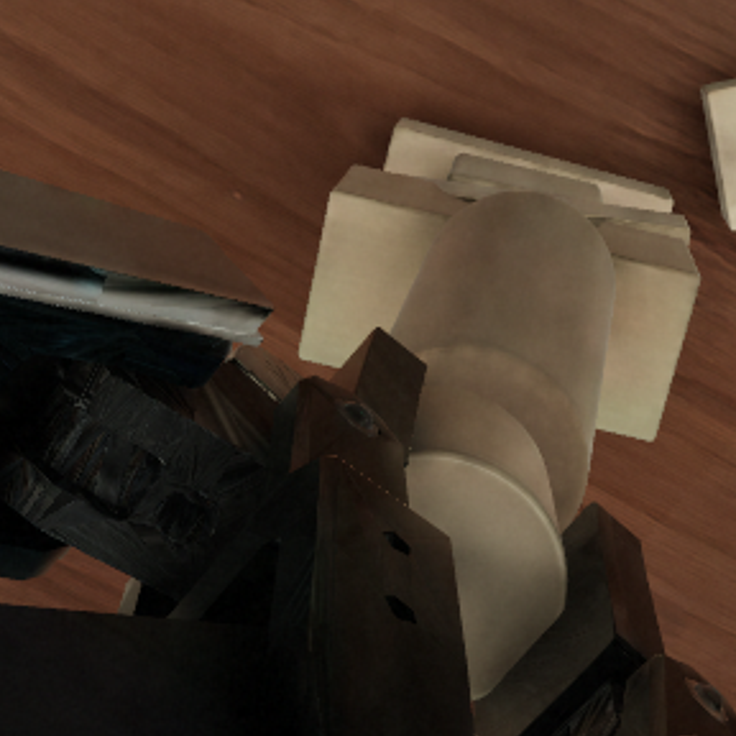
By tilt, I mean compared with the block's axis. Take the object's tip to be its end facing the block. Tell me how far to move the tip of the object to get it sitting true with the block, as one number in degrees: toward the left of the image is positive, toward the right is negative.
-3°

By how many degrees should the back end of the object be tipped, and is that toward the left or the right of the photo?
3°, toward the left.

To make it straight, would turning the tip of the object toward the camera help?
Yes

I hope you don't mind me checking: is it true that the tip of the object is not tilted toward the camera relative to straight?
Yes

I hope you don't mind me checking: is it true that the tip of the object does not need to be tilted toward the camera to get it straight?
No

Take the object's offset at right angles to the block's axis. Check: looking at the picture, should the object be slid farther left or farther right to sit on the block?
Farther right

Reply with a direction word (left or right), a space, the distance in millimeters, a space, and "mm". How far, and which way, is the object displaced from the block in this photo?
left 3.2 mm

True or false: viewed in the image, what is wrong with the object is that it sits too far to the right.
False

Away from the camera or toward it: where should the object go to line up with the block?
Toward it
